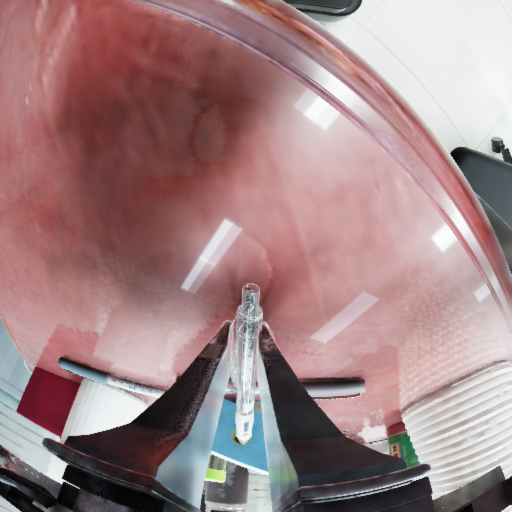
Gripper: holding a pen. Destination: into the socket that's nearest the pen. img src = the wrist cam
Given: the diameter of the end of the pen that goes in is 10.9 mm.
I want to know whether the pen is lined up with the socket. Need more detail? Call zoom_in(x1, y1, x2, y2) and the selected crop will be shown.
zoom_in(200, 390, 300, 490)
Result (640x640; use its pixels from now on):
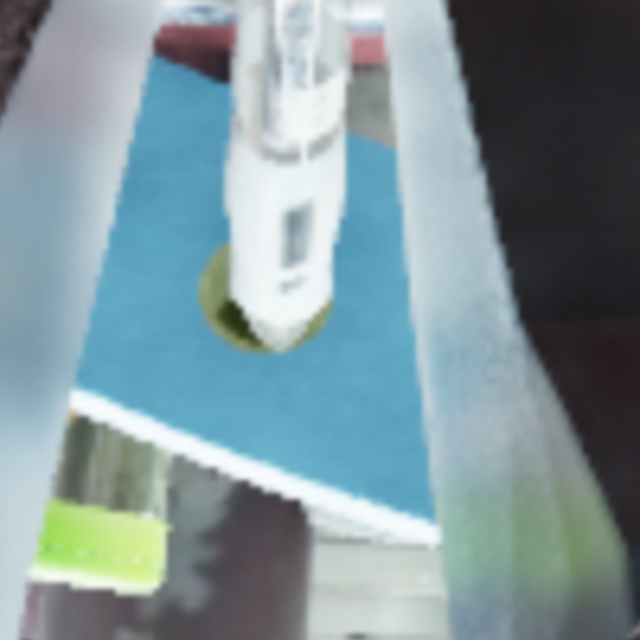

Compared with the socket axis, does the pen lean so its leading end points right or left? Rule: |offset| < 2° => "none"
none

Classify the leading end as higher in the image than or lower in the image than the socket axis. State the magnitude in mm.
lower, 7 mm

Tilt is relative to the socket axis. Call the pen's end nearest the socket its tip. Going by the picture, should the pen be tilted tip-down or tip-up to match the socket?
tip-up

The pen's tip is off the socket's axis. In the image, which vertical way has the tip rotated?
Down

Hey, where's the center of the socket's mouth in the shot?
(266, 293)

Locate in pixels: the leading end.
(277, 338)

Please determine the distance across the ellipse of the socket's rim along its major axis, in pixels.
114 px

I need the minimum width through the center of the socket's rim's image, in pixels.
102 px

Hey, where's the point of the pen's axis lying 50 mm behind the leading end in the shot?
(285, 154)

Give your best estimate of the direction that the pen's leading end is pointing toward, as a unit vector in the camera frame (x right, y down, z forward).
[-0.05, 0.90, 0.44]

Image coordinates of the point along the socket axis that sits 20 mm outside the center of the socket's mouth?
(268, 265)

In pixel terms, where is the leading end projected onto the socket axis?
(266, 283)

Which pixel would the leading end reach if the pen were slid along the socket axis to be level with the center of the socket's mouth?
(276, 346)

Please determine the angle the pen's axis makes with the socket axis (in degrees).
14°
